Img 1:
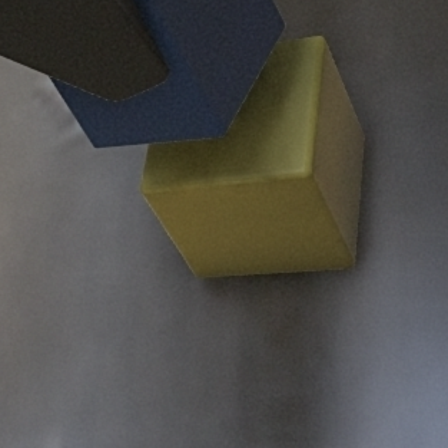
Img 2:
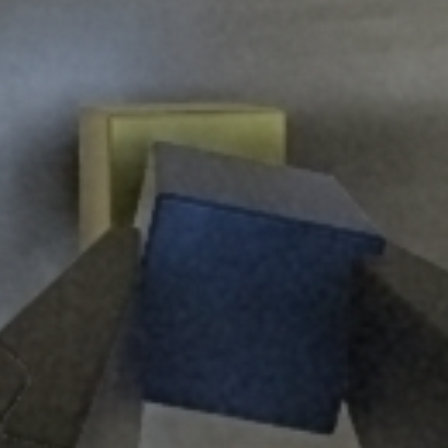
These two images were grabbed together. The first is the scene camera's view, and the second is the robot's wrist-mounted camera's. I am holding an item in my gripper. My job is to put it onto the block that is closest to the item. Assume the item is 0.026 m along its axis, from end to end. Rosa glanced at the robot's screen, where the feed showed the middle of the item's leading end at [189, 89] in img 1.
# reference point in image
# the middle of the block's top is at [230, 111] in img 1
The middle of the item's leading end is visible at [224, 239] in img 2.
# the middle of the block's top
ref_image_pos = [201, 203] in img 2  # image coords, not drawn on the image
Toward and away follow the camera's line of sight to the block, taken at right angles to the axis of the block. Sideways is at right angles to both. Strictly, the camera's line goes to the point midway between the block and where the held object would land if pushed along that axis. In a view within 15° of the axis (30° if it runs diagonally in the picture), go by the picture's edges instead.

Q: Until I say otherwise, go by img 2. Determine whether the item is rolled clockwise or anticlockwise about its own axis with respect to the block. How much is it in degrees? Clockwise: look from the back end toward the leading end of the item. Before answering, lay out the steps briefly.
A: Across its leading end, its midline runs from [134, 221] to [314, 257]
Matched to the block, that would run from [132, 239] to [316, 239]
So it's rolled about 12° clockwise
So: clockwise, 12 degrees
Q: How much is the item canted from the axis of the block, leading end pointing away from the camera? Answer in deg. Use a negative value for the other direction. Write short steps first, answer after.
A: Leading end at [224, 239]
20 mm back along its center line: [242, 297]
If it were straight, that would be at [280, 272]
The difference has a component of 19.5 px nearer to the camera
At about 7.98 px/mm, that's 19.5 / 7.98 = 2.4 mm
Its back end leans asin(2.4 / 20) = 7° that way, so its leading end points further from the camera
So: 7
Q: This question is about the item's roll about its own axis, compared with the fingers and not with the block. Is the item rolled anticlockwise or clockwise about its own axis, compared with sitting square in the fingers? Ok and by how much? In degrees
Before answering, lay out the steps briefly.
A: Across its leading end, its midline runs from [134, 221] to [314, 257]
Square in the fingers, that would run from [132, 241] to [316, 237]
So it's rolled about 13° clockwise
So: clockwise, 13 degrees
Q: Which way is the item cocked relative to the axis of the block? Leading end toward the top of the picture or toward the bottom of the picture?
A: up
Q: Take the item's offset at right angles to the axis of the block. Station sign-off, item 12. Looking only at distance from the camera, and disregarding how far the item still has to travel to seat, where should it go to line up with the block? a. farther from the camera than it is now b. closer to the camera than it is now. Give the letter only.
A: b
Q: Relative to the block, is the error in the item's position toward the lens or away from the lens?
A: Away from the lens
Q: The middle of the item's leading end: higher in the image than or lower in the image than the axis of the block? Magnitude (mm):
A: lower, 2.8 mm
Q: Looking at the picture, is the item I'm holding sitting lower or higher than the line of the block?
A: lower
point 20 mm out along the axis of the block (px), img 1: [187, 28]
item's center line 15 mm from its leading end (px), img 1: [146, 12]
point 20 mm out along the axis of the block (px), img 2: [249, 228]
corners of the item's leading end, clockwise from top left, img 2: [152, 137], [335, 175], [293, 336], [116, 302]
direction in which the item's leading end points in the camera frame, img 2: [-0.02, -0.18, 0.98]
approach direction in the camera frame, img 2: [-0.24, -0.03, 0.97]
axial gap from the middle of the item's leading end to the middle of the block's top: 7.7 mm
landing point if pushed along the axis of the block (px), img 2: [207, 229]
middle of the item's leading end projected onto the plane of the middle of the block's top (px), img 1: [206, 119]
